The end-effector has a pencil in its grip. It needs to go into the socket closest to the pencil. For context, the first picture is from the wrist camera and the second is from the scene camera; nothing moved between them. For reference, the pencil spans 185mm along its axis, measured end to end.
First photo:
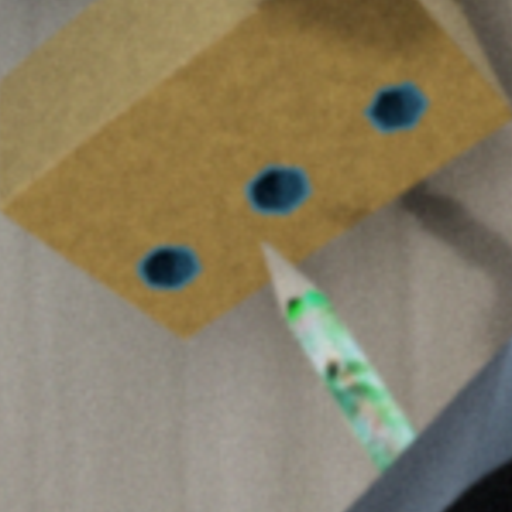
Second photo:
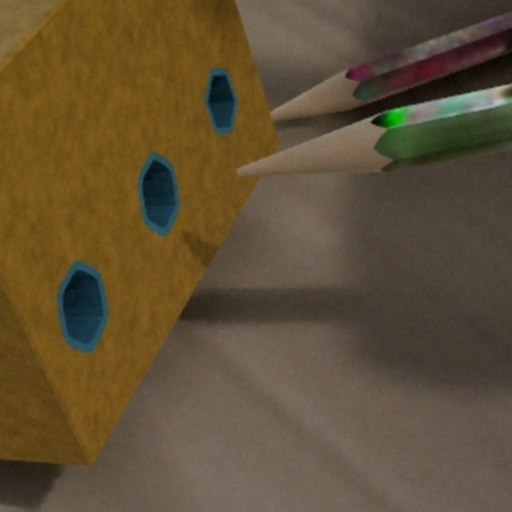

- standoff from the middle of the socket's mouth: 14.4 mm
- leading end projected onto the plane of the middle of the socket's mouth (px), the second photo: [142, 180]
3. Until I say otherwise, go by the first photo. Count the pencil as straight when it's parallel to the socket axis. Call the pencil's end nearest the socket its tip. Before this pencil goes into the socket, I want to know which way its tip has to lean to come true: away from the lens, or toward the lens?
Toward the lens
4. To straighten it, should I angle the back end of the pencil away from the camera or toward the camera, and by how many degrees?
Away from the camera, 6 degrees
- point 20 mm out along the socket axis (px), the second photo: [292, 184]
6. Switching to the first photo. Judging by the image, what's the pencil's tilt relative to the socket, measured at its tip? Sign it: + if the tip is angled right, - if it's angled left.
-12°
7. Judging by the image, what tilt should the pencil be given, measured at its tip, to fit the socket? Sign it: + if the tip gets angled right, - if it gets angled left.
12°
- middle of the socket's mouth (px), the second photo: [159, 194]
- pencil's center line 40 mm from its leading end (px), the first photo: [363, 400]
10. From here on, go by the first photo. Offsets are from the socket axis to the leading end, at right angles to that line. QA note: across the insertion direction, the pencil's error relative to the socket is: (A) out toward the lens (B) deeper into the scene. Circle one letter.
A
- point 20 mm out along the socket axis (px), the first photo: [299, 271]
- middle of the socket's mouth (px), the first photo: [278, 190]
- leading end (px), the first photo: [264, 243]
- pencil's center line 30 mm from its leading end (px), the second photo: [477, 123]
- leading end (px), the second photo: [238, 172]
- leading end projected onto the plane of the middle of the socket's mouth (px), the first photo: [251, 186]
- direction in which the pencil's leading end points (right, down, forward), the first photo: [-0.48, -0.56, 0.68]
